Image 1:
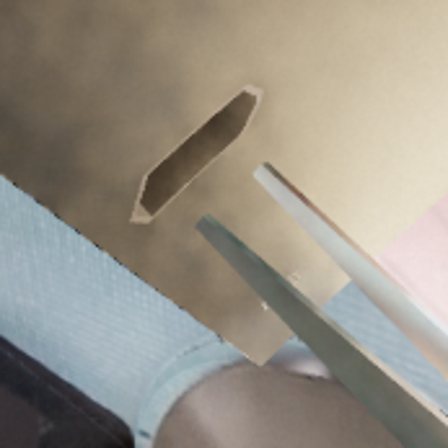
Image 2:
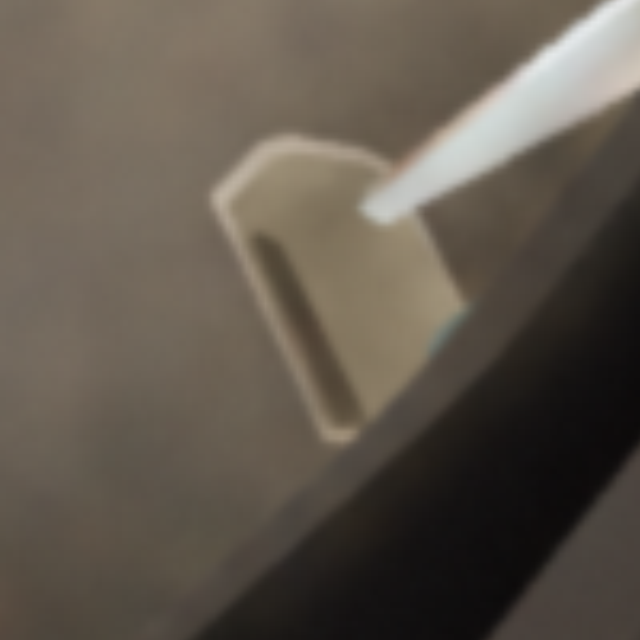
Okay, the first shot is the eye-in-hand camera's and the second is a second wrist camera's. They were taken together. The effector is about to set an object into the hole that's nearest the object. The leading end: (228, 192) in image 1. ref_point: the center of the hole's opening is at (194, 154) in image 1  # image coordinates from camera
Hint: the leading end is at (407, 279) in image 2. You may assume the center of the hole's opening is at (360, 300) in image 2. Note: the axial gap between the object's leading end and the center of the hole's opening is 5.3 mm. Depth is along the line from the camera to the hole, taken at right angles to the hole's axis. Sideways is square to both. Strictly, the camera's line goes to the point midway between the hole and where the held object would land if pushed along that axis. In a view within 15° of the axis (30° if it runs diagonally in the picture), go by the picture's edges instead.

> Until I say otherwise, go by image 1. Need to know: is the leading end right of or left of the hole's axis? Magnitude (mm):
left, 0.2 mm

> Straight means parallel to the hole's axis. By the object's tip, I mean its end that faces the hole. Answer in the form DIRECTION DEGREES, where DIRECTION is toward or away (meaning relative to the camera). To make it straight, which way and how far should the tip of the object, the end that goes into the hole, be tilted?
away 3
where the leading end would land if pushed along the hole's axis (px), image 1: (194, 156)

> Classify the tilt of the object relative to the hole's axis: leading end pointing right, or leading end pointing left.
left

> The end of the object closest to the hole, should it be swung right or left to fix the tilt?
It should be swung right.
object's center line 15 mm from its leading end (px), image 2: (542, 191)
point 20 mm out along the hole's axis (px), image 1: (333, 296)
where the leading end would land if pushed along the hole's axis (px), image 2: (367, 300)
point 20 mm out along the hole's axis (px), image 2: (524, 213)
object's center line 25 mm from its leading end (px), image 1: (416, 369)
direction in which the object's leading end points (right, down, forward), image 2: [-0.47, 0.39, 0.79]
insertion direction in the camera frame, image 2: [-0.45, 0.33, 0.83]

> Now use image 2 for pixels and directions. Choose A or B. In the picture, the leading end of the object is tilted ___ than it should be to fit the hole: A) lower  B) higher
A

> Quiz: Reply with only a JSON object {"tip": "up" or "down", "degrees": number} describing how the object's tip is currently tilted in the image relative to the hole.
{"tip": "down", "degrees": 2}
